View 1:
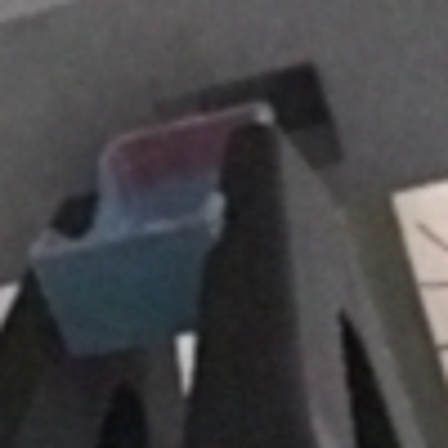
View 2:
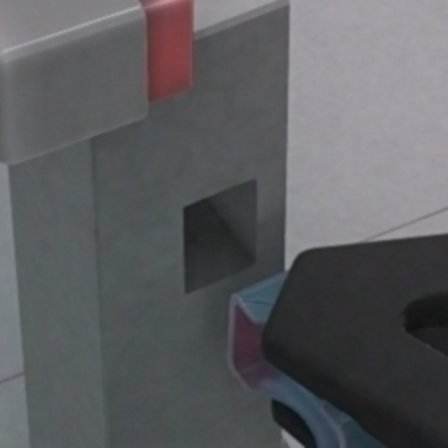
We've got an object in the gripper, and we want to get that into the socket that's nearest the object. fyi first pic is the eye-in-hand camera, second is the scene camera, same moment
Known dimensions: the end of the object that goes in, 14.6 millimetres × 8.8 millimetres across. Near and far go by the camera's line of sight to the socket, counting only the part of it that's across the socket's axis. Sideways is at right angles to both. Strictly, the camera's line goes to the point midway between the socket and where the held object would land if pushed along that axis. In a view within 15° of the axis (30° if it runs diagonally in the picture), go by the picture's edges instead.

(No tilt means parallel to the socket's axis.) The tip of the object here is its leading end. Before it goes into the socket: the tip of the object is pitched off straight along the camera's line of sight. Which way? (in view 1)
Toward the lens
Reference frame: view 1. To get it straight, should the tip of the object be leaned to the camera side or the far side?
Lean it 5° to the far side.
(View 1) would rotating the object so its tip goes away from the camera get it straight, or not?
yes
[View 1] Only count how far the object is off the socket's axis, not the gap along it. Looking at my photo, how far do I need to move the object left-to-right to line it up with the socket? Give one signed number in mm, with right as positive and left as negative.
+1.7 mm
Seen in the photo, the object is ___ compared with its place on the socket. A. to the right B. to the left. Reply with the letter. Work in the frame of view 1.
B
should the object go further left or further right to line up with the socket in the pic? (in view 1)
further right
